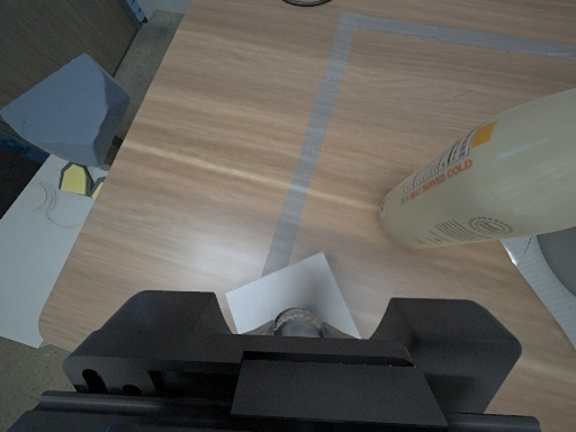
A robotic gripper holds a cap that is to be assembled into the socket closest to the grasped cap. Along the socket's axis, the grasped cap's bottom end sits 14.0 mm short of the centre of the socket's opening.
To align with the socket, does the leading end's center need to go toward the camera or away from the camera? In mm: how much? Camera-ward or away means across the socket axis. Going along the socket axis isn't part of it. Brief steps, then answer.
Leading end at (298, 334), socket at (295, 333)
Gap along the axis ≈ 14.0 mm
Pushed straight in, it lands at (298, 328)
Its miss has a component of 5.4 px toward the camera
Scale that way ≈ 1.42 px/mm
Offset = 5.4 / 1.42 = 3.8 mm
=> Away, 3.8 mm

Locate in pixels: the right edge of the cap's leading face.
(321, 335)

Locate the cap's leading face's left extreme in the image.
(274, 333)

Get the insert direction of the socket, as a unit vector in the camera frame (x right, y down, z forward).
[0.05, 0.21, 0.98]

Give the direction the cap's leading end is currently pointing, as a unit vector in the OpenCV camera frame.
[0.04, 0.24, 0.97]
